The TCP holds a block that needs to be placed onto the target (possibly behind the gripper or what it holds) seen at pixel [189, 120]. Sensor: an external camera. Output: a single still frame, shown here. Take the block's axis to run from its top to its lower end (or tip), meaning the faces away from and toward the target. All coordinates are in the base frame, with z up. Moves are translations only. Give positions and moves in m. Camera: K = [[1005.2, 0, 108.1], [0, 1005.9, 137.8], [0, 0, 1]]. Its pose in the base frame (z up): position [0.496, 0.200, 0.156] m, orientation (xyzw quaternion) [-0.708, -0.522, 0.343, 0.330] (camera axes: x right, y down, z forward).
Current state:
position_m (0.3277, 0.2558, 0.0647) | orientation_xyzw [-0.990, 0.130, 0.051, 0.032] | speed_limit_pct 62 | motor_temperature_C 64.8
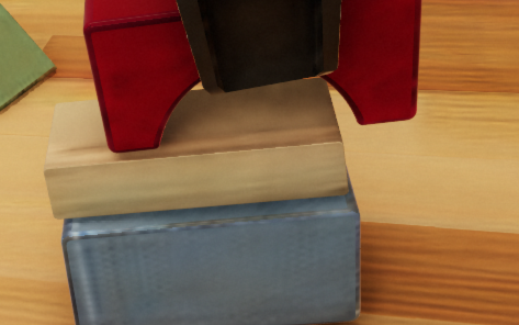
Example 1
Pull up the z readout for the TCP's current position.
0.0647
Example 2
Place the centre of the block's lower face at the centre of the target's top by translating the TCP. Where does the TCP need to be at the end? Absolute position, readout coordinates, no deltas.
(0.3279, 0.2416, 0.0629)
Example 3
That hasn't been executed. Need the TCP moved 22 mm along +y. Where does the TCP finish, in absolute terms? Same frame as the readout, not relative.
(0.3277, 0.2778, 0.0647)
